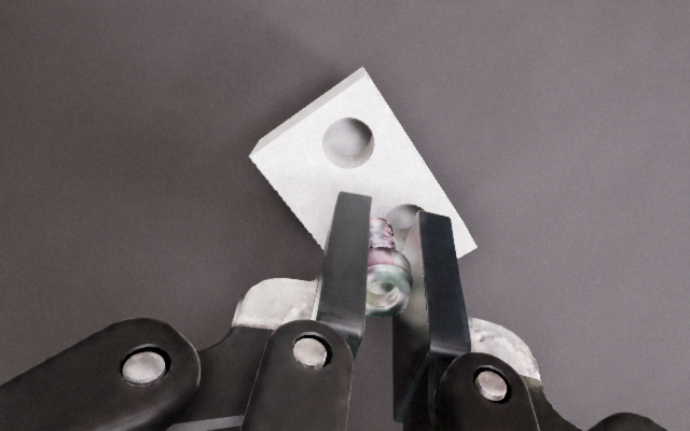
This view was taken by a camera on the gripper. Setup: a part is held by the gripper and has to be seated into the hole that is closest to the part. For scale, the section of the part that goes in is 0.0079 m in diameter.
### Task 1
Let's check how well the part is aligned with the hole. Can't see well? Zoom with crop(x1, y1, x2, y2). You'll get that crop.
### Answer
crop(290, 110, 500, 320)
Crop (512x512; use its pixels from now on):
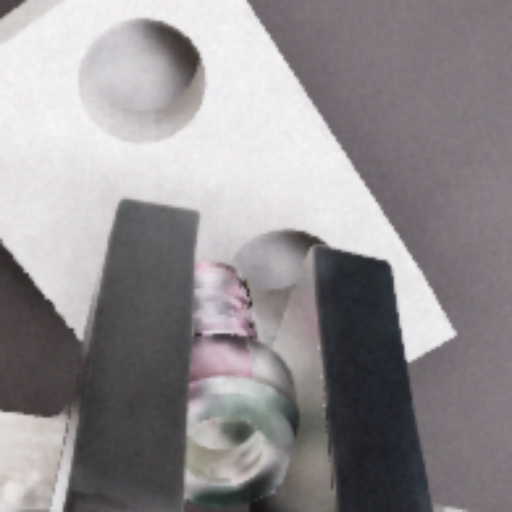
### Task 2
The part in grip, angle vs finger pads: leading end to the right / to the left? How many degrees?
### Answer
Left, 2 deg
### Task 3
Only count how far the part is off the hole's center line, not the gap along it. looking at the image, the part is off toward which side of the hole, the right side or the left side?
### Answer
the left side
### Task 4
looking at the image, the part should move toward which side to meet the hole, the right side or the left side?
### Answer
the right side
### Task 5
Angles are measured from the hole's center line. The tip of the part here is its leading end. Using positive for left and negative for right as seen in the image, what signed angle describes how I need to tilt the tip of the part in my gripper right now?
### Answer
2°
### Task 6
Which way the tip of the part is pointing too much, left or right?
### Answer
It points too much to the right.
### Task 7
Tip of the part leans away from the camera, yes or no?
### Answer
No
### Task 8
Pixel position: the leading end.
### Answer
(209, 297)
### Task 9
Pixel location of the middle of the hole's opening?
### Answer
(283, 284)
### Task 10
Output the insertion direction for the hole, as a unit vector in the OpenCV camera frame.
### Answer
[0.00, -0.40, 0.91]
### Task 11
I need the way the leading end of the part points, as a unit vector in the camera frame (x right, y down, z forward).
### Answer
[0.01, -0.48, 0.88]
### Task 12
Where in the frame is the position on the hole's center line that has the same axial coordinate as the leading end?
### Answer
(285, 288)
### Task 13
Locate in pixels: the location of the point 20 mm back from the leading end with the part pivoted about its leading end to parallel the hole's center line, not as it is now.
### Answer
(225, 406)
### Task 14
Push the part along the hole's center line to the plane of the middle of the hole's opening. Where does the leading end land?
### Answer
(208, 292)
